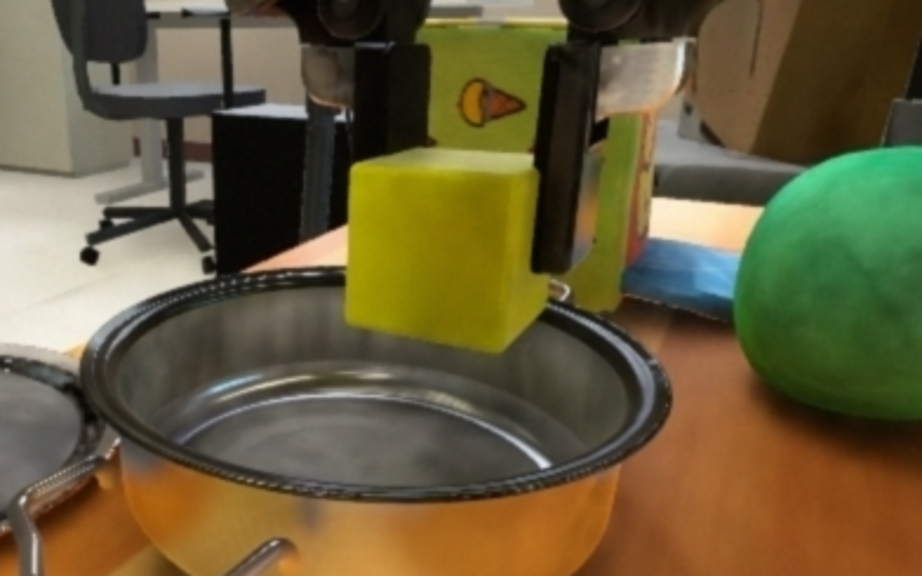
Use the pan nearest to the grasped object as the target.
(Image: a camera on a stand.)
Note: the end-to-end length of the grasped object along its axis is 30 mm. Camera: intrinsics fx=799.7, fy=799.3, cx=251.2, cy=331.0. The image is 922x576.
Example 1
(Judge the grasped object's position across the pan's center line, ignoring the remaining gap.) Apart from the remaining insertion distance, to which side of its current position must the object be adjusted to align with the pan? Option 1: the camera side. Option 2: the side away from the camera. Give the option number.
1
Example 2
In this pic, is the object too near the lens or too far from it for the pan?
Too far
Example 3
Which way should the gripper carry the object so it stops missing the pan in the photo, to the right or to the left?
It should carry it to the left.
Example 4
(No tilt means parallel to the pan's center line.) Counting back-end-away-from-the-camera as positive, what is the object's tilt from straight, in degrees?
2 degrees
